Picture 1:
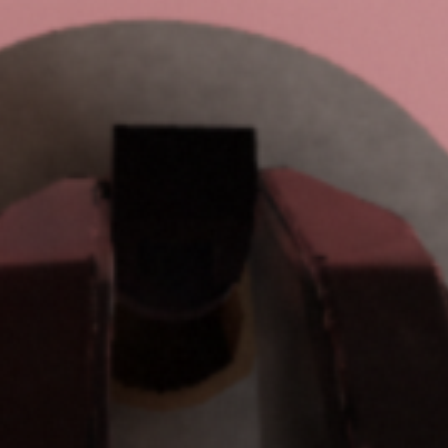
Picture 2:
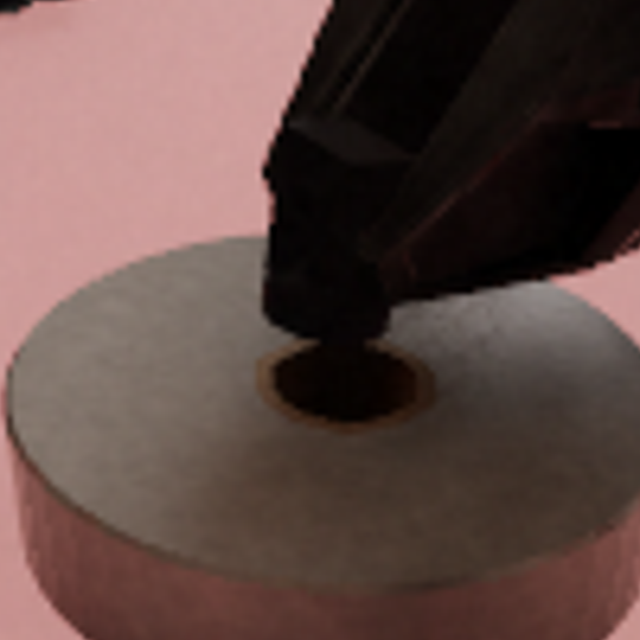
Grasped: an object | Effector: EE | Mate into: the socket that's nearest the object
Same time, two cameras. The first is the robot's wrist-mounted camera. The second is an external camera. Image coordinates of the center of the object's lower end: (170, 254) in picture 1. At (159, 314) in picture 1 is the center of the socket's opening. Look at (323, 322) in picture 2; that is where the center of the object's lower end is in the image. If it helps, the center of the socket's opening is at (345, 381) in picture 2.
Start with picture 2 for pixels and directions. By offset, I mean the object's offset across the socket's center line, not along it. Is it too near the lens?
Yes
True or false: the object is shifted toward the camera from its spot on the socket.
True
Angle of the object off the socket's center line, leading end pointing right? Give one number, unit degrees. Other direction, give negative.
-6
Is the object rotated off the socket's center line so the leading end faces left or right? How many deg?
6 degrees left
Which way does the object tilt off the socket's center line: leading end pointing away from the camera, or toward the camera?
Toward
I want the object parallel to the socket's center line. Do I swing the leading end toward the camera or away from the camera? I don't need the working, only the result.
Away
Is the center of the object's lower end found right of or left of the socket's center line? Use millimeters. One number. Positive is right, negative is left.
-2.1
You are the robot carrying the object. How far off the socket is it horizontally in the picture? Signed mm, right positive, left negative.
-2.1 mm
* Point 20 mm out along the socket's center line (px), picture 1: (171, 186)
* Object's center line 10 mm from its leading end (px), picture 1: (179, 205)
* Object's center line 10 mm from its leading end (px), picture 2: (339, 211)
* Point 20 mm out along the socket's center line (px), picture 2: (352, 169)
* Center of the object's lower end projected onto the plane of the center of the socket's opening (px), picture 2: (322, 384)
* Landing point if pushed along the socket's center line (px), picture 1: (166, 291)
